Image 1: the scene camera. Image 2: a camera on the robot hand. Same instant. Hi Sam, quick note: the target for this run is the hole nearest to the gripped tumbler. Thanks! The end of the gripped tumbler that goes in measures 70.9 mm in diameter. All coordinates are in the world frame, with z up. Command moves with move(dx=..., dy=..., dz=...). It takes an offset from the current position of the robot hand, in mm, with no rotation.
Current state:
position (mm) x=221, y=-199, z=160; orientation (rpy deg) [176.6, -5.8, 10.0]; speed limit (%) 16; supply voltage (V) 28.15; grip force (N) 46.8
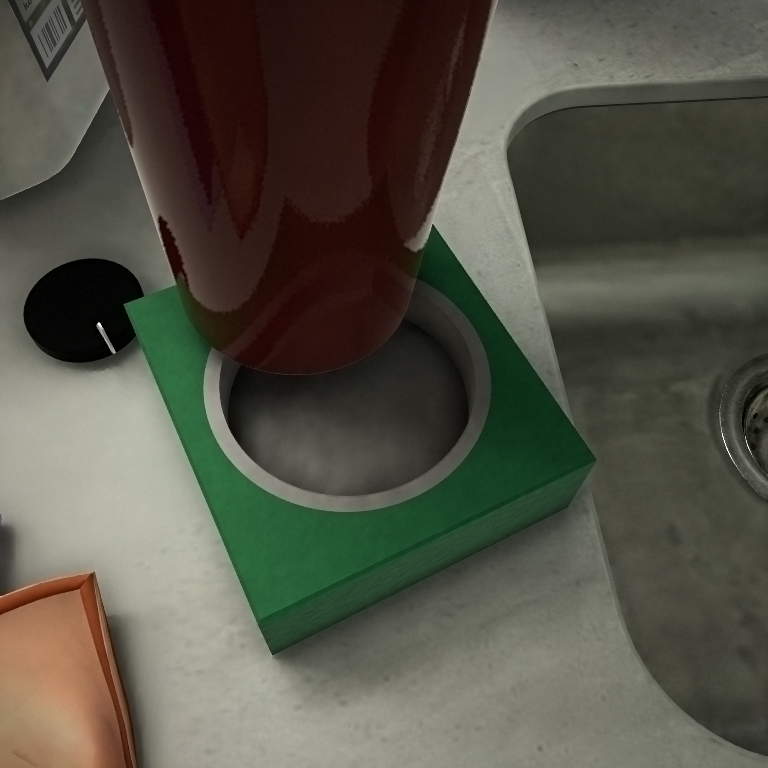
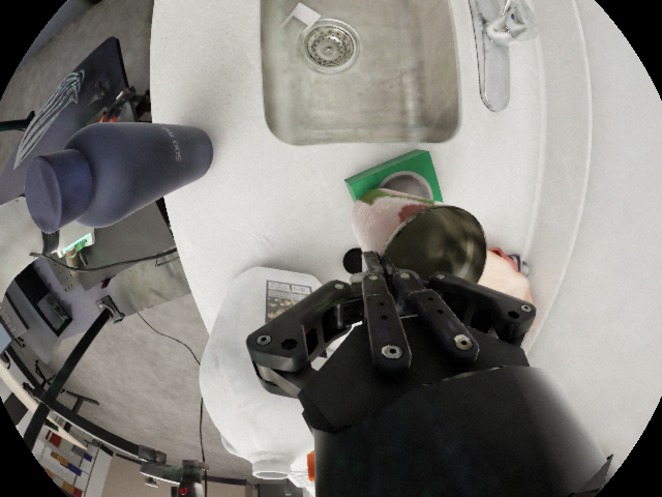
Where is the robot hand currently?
x=221, y=-199, z=160
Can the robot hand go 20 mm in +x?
move(dx=20, dy=0, dz=0)
